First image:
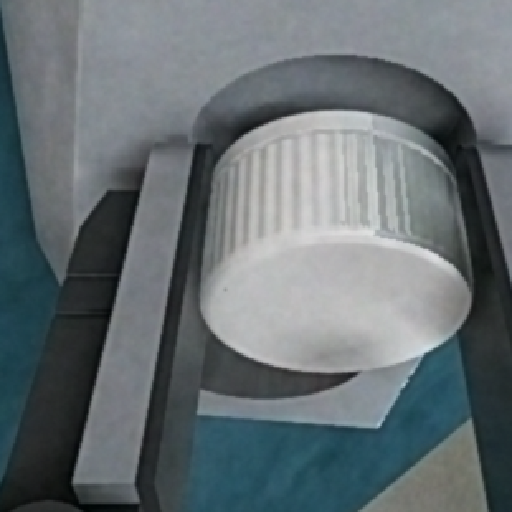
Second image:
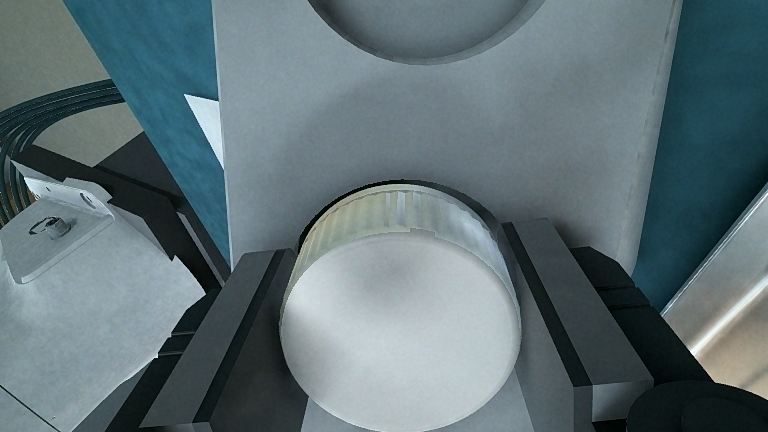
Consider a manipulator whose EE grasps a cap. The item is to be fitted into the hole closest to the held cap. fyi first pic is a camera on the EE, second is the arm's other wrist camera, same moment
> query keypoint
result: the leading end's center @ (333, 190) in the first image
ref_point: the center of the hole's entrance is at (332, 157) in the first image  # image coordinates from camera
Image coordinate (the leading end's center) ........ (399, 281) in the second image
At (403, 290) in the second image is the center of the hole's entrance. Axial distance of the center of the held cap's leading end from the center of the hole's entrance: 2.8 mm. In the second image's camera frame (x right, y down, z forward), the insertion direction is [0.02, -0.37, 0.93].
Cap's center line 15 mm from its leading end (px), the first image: (336, 302)
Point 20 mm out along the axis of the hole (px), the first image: (335, 306)
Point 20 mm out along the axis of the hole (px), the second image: (405, 368)
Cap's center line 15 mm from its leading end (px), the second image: (399, 336)
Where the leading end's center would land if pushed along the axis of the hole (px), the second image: (399, 273)
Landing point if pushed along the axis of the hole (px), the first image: (333, 172)
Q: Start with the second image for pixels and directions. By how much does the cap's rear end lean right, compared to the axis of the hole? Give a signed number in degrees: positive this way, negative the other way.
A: -1
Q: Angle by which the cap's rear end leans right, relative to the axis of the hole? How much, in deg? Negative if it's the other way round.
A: -1
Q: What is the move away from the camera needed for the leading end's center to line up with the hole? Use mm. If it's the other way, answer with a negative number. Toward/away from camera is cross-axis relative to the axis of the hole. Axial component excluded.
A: 3.3
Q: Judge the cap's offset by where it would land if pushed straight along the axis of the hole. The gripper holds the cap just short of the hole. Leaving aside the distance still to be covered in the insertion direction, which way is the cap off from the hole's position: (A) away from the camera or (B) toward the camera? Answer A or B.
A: B
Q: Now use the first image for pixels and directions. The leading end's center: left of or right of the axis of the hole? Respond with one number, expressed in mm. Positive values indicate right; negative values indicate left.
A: 0.1
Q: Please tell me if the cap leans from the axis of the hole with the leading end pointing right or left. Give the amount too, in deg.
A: 0°
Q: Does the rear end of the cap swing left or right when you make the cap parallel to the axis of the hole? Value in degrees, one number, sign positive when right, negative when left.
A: 0
